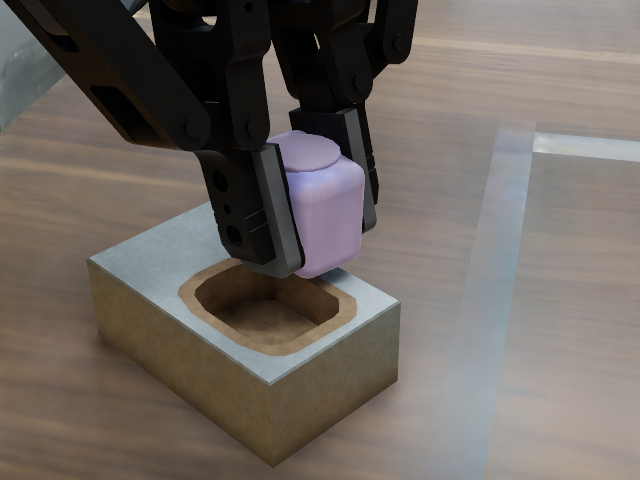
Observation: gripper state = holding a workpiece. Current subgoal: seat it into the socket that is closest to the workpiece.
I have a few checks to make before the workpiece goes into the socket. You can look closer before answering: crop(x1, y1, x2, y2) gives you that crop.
crop(150, 140, 480, 470)
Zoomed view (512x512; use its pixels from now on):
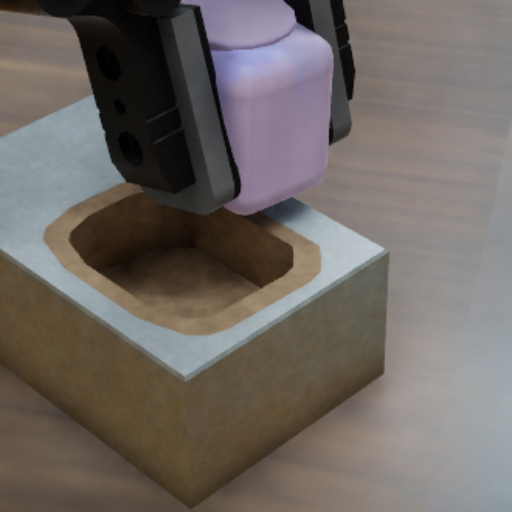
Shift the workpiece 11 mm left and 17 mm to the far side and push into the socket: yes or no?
No. That move goes the wrong way. Move the workpiece 11 mm left and 17 mm to the near side. Then guide it straight in.
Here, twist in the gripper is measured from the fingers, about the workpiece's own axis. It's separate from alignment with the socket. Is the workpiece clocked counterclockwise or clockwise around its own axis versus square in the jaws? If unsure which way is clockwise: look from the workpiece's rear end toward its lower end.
clockwise
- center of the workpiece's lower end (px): (234, 170)
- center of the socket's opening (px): (178, 247)
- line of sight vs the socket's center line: 54°
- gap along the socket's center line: 5 mm
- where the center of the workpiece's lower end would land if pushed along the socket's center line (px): (235, 192)
